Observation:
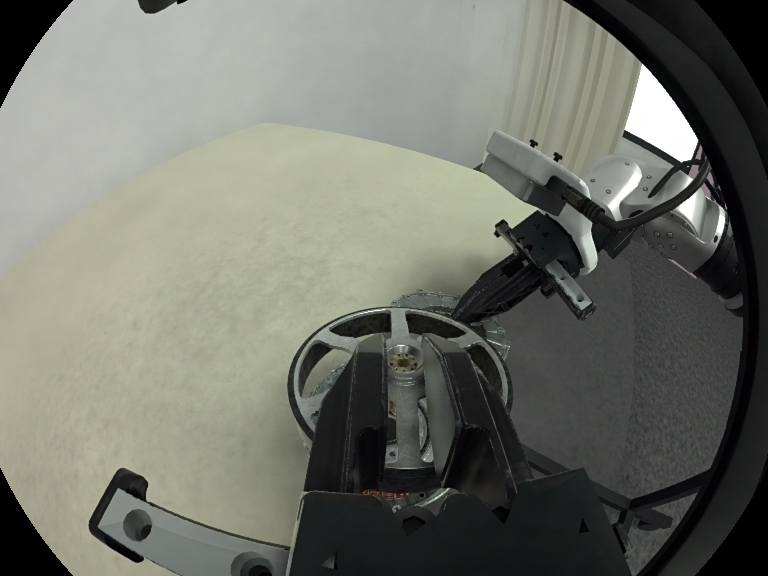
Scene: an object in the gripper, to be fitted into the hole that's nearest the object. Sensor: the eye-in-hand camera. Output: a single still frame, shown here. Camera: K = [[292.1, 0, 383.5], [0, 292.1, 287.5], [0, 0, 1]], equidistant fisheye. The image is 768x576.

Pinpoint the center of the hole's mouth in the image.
x=387, y=427
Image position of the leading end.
x=397, y=409
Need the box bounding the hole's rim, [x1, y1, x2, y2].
[374, 415, 401, 440]
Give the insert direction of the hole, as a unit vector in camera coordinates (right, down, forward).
[-0.04, 0.70, 0.71]
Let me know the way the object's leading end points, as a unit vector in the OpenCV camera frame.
[-0.03, 0.86, 0.51]
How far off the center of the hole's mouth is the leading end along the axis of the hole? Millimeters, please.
35.0 mm
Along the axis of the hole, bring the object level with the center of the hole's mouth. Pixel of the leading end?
x=392, y=432
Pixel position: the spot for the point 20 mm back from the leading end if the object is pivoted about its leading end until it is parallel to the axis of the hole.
x=402, y=391
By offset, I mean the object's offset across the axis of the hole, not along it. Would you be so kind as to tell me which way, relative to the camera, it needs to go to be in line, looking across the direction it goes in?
Away from the camera
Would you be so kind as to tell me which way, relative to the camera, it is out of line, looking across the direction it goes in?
Toward the camera
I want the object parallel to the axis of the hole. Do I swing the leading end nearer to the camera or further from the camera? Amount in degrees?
14 degrees further
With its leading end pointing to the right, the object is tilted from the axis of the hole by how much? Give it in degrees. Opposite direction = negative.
+4
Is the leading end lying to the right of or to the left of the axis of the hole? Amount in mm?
2.8 mm right
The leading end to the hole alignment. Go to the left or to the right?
Left
